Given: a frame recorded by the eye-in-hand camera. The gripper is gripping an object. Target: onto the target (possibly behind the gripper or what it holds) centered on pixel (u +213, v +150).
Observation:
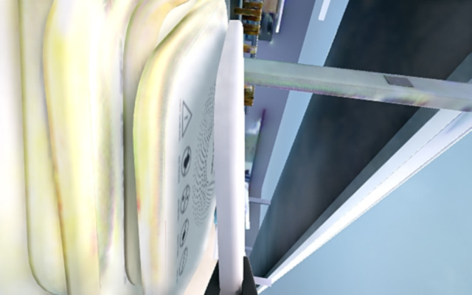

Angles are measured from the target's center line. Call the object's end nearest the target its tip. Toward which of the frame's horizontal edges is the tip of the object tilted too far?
Toward the bottom edge
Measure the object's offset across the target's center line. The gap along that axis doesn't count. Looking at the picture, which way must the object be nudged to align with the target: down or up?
Up
